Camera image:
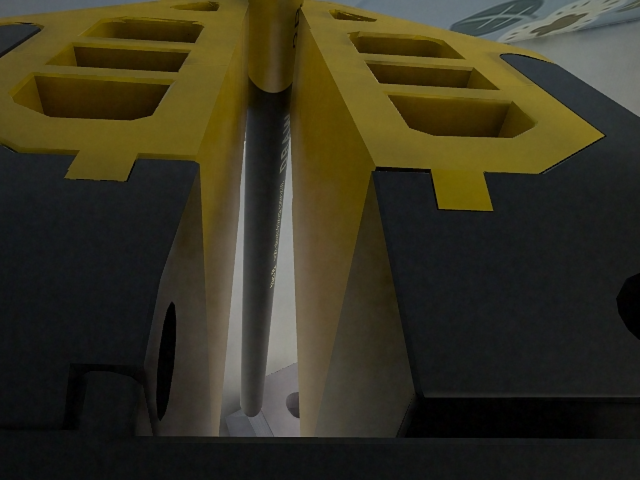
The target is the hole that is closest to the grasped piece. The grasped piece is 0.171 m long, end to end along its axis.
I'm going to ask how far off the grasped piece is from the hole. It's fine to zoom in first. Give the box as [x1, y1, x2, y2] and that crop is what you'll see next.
[170, 260, 390, 480]
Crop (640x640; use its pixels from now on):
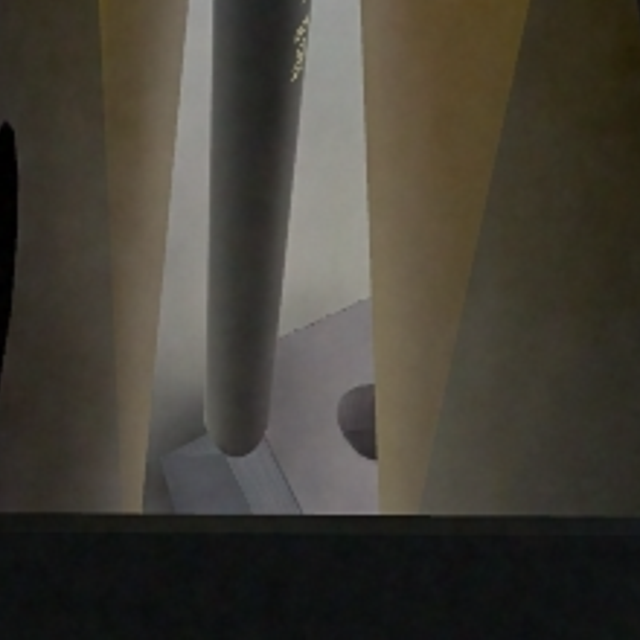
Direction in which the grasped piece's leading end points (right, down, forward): [-0.10, 0.53, 0.84]
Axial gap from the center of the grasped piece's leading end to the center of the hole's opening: 8 mm
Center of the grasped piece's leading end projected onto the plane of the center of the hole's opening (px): [236, 447]
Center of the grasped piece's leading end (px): [237, 424]
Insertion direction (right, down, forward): [-0.10, 0.52, 0.85]
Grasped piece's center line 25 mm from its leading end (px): [241, 344]
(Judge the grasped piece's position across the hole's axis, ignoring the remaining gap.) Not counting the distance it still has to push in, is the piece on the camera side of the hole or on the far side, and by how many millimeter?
On the camera side, 5 mm.
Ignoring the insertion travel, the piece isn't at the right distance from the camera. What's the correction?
Move it farther from the camera.
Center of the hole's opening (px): [376, 419]
